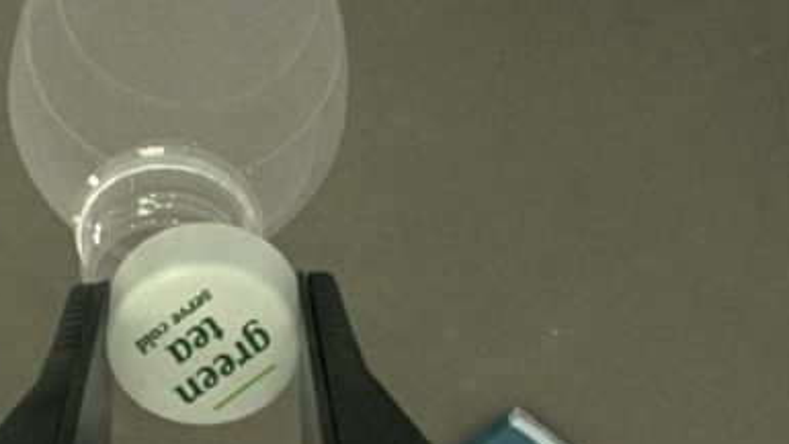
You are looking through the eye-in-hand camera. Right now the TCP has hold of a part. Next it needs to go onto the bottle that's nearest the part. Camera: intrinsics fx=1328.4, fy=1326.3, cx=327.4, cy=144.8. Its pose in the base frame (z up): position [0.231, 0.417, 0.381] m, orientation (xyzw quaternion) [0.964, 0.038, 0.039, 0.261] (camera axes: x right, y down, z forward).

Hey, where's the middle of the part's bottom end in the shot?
(205, 304)
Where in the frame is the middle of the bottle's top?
(163, 285)
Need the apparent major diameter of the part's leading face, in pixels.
191
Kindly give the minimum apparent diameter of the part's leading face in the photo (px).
160
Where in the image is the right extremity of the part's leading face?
(300, 309)
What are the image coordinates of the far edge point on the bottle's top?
(160, 346)
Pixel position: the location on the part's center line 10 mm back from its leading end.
(204, 340)
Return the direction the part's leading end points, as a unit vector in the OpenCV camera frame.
[-0.07, -0.43, 0.90]
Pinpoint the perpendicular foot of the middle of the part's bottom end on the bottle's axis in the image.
(162, 289)
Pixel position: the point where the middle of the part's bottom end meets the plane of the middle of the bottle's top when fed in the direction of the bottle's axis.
(205, 299)
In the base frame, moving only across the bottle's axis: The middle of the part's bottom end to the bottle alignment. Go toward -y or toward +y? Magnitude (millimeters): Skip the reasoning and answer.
2.6 mm +y
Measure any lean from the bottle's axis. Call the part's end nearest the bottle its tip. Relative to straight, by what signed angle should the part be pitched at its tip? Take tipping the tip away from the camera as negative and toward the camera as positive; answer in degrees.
+5°
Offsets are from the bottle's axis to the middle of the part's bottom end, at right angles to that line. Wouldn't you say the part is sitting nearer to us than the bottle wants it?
No
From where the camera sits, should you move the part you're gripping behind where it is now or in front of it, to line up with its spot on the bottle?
In front
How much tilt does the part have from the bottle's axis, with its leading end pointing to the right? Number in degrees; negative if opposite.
0
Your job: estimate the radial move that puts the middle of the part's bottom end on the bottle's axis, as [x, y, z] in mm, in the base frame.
[-6.9, 2.6, 0.0]
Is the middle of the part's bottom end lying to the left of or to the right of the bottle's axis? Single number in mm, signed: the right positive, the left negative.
6.9
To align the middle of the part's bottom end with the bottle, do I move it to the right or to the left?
Left
